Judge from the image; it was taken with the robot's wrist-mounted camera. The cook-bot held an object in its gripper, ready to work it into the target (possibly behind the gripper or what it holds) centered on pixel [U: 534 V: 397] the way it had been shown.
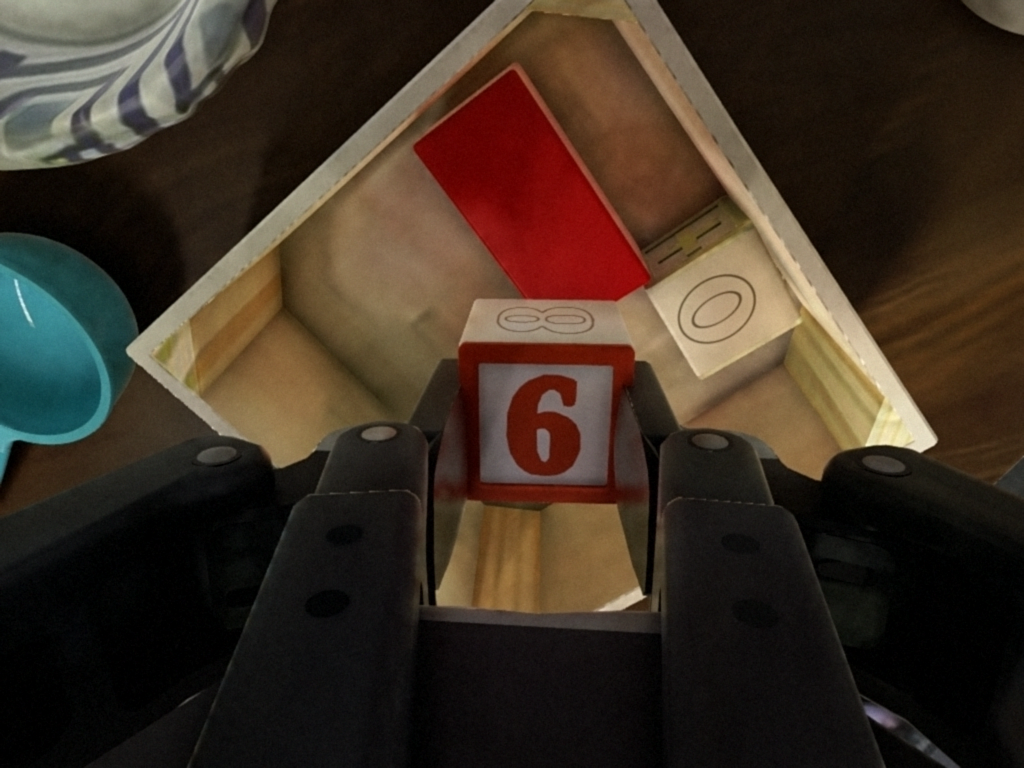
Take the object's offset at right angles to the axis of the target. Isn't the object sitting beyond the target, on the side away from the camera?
No

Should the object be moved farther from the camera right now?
Yes

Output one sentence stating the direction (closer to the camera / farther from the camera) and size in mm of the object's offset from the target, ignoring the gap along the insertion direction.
The object is 12.3 mm closer to the camera.

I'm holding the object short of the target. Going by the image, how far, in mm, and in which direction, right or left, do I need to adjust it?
2.0 mm, left

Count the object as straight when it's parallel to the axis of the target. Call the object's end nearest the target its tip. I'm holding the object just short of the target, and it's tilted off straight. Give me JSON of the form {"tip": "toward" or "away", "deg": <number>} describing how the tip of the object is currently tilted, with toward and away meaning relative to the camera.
{"tip": "away", "deg": 7}
